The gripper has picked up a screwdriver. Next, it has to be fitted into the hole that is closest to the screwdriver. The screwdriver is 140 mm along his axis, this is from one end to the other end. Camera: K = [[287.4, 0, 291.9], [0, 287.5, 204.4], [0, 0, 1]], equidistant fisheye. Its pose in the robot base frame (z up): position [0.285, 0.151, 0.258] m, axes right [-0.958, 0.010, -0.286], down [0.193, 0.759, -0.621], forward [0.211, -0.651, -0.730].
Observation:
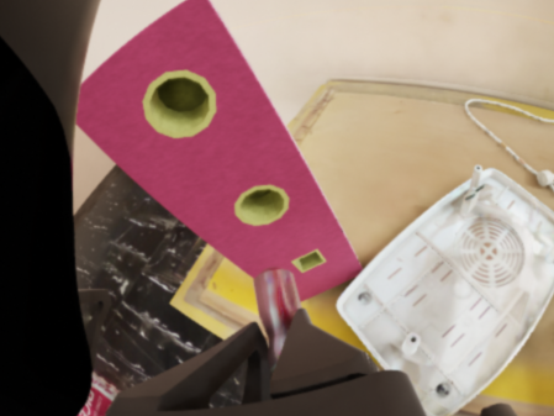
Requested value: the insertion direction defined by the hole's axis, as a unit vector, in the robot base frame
[0.25, -0.97, 0.00]

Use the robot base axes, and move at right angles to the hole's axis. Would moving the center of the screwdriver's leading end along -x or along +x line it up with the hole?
-x

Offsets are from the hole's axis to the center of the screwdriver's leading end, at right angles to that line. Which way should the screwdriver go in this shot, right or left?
It should go right.

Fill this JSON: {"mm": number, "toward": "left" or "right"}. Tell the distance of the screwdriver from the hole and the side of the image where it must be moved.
{"mm": 3.9, "toward": "right"}

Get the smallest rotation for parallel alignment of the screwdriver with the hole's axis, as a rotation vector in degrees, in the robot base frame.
[4, 1, 3]

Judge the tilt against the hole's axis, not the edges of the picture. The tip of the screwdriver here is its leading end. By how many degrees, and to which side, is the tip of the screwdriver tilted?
2° to the right

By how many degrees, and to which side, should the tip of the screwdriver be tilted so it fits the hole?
2° to the left

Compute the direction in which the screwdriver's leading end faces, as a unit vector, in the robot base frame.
[0.20, -0.98, 0.08]

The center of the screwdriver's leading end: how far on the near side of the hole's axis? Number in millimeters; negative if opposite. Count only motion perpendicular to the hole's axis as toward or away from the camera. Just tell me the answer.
-10.0

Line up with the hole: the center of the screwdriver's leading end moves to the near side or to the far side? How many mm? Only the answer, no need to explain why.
near side, 10.0 mm
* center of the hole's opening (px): (262, 206)
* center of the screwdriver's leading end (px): (271, 272)
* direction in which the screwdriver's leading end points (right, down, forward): [-0.22, -0.75, 0.62]
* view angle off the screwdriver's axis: 64°
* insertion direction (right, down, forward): [-0.25, -0.69, 0.68]
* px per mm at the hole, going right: 1.8
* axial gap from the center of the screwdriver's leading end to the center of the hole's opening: 37.6 mm
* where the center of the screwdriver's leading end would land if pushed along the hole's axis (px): (258, 219)
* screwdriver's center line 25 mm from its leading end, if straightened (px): (283, 316)
